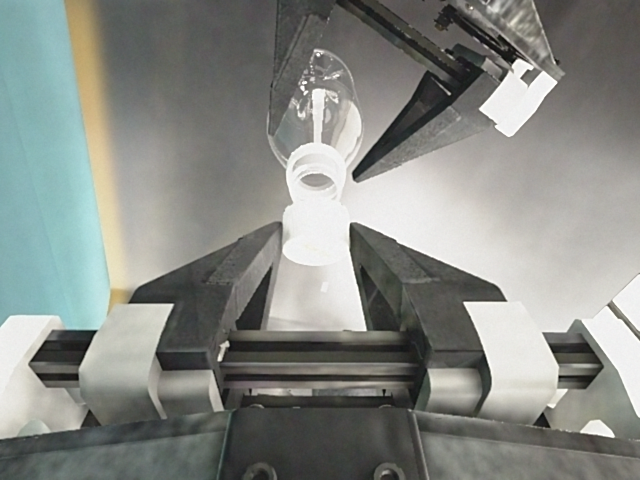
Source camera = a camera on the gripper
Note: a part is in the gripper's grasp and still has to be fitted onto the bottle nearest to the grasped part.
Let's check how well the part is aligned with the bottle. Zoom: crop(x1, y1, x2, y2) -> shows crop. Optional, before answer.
crop(260, 170, 390, 300)
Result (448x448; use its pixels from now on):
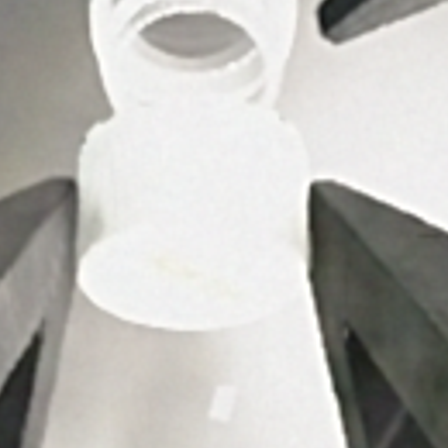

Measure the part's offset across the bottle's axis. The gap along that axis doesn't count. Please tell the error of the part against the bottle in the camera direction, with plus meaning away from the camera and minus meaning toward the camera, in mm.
+3.8 mm

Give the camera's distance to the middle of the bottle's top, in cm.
18.1 cm

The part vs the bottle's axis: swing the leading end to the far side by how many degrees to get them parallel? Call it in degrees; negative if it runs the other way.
+23.3

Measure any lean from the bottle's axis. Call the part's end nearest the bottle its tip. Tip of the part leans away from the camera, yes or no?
No

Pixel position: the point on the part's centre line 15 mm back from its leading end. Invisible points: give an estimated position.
[192, 257]

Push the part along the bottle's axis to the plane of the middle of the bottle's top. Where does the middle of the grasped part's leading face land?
[192, 101]

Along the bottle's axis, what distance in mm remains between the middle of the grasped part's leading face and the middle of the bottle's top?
15.2 mm

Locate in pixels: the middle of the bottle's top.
[192, 78]

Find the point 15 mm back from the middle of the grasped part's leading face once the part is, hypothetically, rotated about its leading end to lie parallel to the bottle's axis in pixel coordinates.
[193, 226]

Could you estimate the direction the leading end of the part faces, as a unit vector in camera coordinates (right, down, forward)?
[0.00, -0.87, 0.49]

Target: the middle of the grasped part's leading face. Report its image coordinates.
[192, 159]

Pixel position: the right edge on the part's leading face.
[306, 159]
